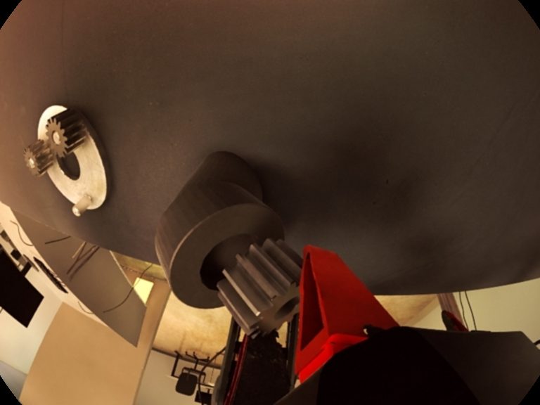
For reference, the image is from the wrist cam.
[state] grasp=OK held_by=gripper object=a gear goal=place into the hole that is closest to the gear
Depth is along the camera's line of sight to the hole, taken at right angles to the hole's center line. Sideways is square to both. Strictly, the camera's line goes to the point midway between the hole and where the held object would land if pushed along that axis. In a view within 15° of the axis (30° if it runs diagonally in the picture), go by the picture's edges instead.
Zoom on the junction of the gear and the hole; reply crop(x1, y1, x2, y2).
crop(150, 120, 330, 300)
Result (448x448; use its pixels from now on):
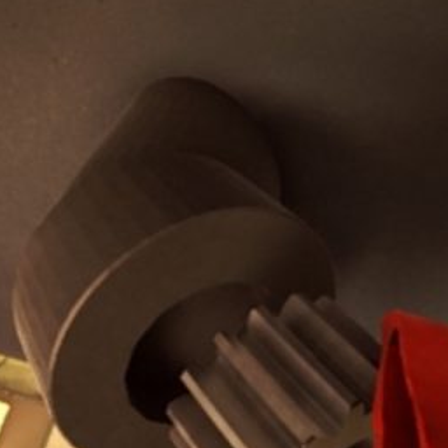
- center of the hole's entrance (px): [209, 358]
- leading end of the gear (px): [260, 378]
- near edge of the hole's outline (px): [166, 309]
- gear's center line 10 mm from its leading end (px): [290, 412]
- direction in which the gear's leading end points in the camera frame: [-0.61, -0.48, 0.63]
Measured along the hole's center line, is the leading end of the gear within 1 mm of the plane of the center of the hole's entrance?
no
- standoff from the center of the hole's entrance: 21.2 mm
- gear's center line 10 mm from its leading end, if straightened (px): [290, 411]
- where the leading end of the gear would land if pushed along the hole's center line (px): [207, 318]
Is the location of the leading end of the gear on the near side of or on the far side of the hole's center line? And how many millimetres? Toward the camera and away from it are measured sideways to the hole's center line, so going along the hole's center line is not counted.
11.4 mm to the near side
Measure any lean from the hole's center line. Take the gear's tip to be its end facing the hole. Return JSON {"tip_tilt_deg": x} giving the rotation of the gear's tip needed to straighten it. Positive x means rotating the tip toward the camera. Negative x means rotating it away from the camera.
{"tip_tilt_deg": -4}
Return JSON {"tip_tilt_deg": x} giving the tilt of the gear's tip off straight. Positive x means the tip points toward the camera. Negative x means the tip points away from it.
{"tip_tilt_deg": 4}
